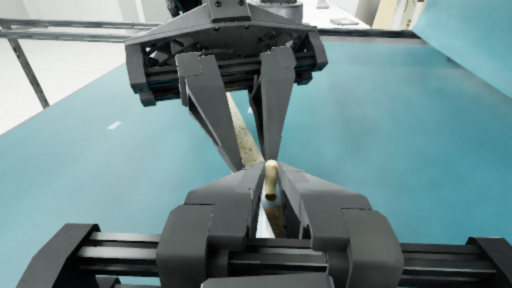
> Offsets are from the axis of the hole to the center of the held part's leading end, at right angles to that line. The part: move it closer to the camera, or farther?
Closer
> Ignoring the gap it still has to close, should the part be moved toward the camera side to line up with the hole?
Yes
